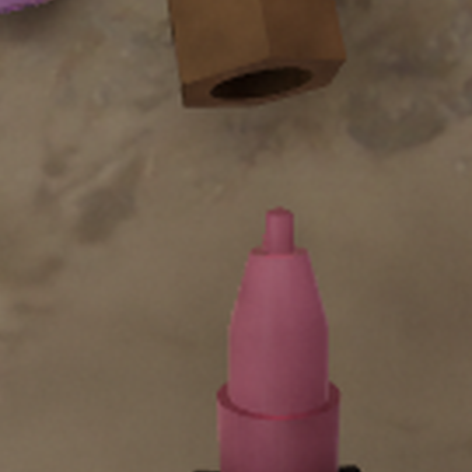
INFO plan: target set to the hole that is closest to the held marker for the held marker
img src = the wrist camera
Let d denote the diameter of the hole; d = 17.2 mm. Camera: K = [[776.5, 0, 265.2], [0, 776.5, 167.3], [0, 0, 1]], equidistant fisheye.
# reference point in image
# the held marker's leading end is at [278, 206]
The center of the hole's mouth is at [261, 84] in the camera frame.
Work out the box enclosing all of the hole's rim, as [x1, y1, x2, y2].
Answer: [209, 67, 313, 100]

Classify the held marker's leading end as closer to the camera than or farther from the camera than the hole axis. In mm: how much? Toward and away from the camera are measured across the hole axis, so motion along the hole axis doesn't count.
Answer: Hard to tell from this view: somewhere between 11.0 mm closer and 1.0 mm closer. A closer look or another angle would help.

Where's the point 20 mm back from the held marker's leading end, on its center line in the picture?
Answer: [278, 330]

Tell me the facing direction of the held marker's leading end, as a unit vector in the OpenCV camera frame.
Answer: [0.00, -0.99, -0.12]

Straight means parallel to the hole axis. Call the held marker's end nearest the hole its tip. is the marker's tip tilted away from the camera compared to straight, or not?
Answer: no

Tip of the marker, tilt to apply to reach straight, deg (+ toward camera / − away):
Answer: -15°

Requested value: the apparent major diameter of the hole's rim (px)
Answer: 105

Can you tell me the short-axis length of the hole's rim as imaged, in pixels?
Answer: 27

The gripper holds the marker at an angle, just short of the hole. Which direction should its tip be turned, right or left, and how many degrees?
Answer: Left, 10 degrees

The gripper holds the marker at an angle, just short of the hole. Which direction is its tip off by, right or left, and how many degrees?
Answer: Right, 10 degrees

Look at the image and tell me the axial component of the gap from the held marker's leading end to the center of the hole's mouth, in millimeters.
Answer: 20.6

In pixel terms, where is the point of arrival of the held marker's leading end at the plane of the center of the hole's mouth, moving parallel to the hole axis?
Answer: [255, 77]
